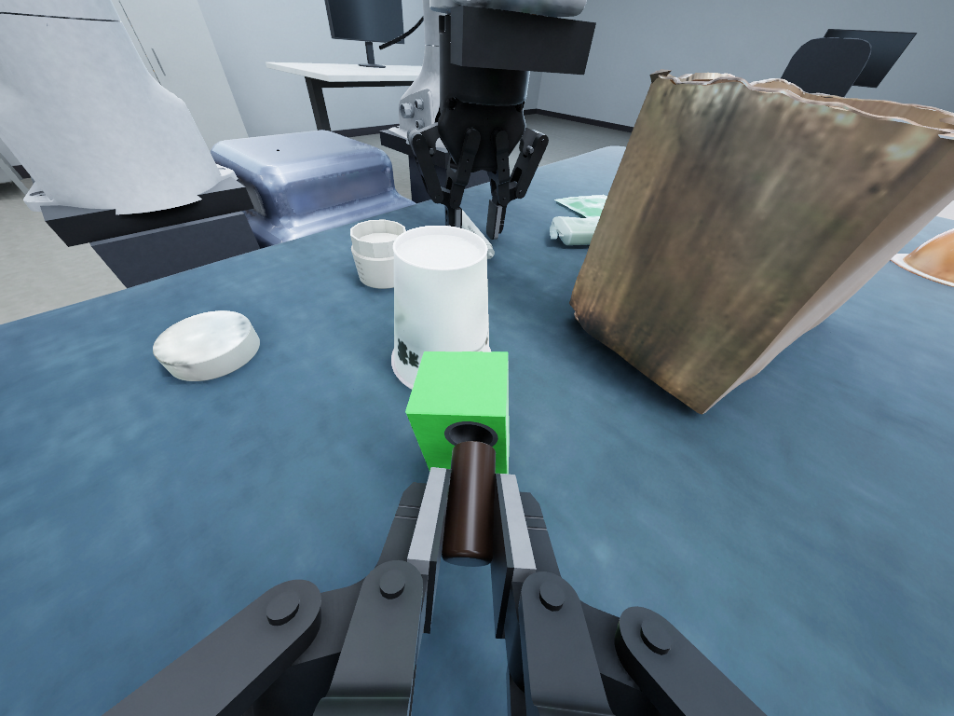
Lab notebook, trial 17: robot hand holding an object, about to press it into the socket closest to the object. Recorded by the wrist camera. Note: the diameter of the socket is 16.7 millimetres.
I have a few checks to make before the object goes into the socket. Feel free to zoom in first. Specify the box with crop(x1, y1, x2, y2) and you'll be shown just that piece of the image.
crop(370, 370, 590, 590)
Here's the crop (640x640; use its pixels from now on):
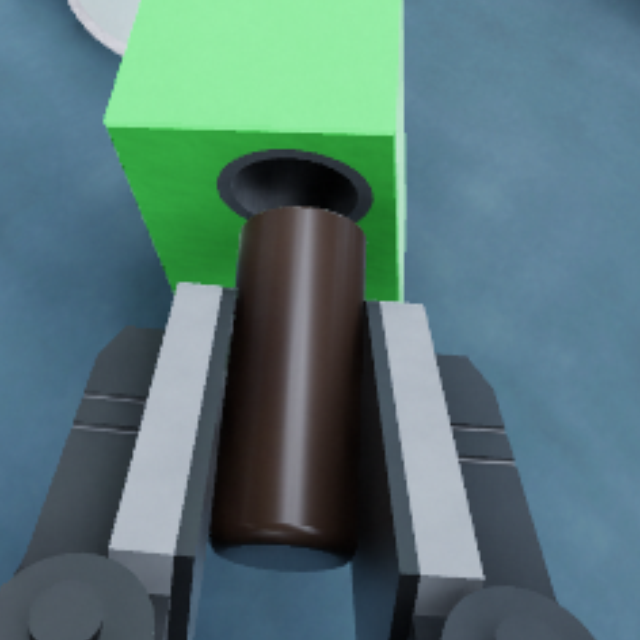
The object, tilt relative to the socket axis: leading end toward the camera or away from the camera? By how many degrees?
1° toward
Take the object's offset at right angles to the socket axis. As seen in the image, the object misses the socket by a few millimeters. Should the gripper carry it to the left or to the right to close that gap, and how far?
To the left, 1.7 mm
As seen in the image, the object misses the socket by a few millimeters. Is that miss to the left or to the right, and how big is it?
To the right, 1.7 mm
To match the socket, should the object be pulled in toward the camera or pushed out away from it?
Pushed out
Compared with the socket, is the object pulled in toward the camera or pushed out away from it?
Pulled in
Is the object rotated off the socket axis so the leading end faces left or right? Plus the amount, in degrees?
2° left
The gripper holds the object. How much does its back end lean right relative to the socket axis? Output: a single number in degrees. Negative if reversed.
+2
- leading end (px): (303, 236)
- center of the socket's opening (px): (294, 193)
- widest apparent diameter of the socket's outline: 127 px
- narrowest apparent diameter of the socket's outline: 67 px
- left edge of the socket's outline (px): (231, 186)
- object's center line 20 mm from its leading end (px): (291, 406)
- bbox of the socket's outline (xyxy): [231, 157, 357, 226]
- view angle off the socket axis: 59°
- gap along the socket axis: 6.9 mm
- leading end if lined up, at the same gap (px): (288, 242)
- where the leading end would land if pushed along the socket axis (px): (308, 187)
